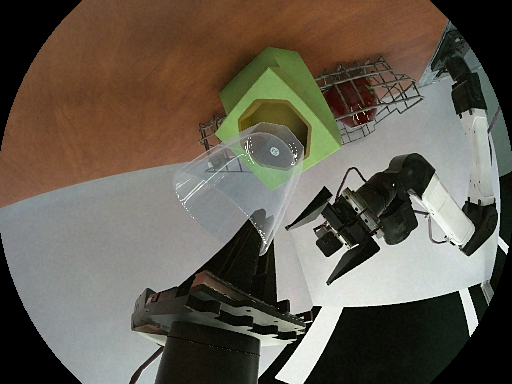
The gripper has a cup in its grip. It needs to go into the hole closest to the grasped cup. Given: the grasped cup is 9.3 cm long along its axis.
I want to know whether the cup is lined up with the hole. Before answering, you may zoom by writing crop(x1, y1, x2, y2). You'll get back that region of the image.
crop(150, 70, 340, 260)
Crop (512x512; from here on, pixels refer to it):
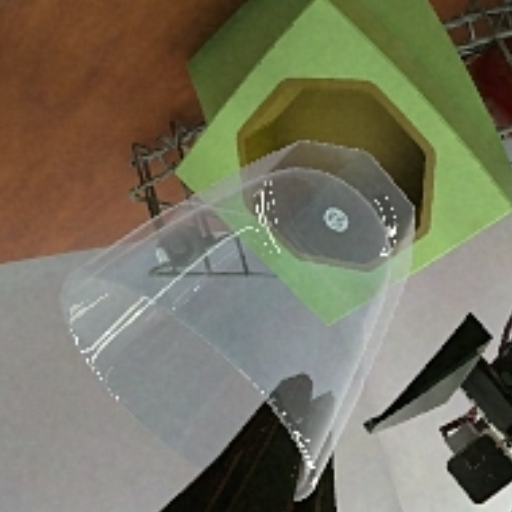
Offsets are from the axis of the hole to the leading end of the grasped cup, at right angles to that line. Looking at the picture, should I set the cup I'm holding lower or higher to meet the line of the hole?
higher
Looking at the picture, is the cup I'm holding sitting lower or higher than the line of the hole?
lower
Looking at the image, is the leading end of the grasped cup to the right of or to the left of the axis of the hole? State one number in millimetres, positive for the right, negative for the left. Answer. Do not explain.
+8
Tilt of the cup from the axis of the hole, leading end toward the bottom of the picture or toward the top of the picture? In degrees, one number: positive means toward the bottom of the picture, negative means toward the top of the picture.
-7
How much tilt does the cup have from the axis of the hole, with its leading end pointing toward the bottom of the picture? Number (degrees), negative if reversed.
-7
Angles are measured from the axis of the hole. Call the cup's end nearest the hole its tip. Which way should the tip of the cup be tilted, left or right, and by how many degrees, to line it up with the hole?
Left, 8 degrees
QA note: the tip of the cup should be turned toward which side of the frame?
Left
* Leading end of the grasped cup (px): (338, 217)
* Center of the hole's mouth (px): (330, 179)
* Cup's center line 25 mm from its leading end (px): (304, 254)
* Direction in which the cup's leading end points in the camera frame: [0.52, -0.65, 0.56]
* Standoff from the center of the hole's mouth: 12 mm
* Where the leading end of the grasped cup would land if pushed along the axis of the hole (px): (348, 204)
